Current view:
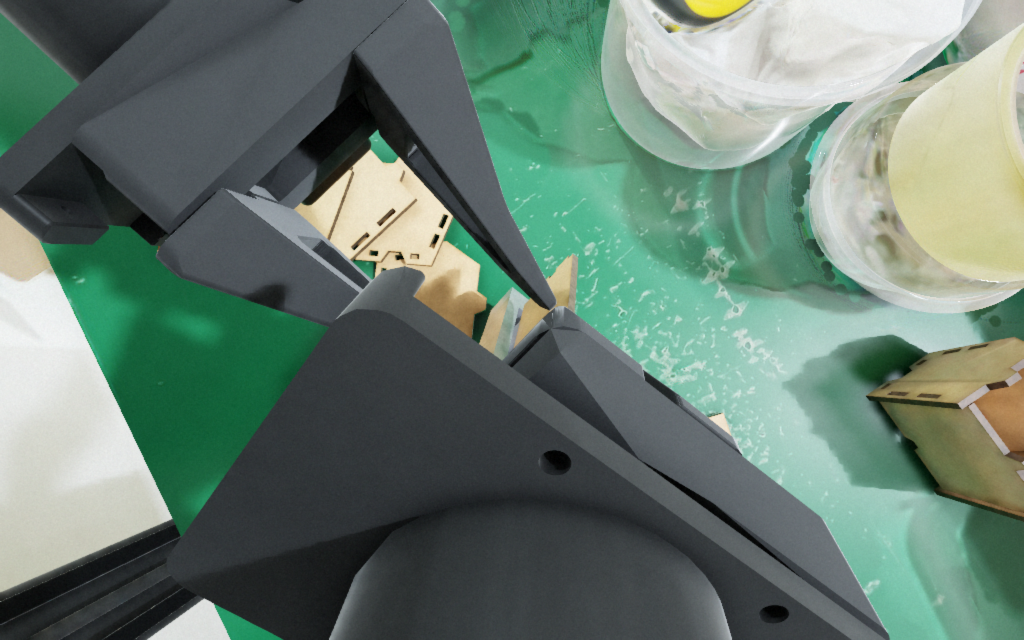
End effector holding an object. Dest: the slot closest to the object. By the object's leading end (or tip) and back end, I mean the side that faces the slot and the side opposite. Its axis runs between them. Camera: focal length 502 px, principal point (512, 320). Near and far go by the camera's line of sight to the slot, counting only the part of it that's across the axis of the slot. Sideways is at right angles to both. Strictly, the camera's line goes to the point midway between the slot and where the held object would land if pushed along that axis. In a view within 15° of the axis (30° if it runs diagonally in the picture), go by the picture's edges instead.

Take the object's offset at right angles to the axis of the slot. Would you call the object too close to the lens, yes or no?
Yes
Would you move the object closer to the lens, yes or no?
No
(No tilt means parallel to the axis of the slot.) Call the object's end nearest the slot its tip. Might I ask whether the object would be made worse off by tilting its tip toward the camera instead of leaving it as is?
No
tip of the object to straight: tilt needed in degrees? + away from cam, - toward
-3°
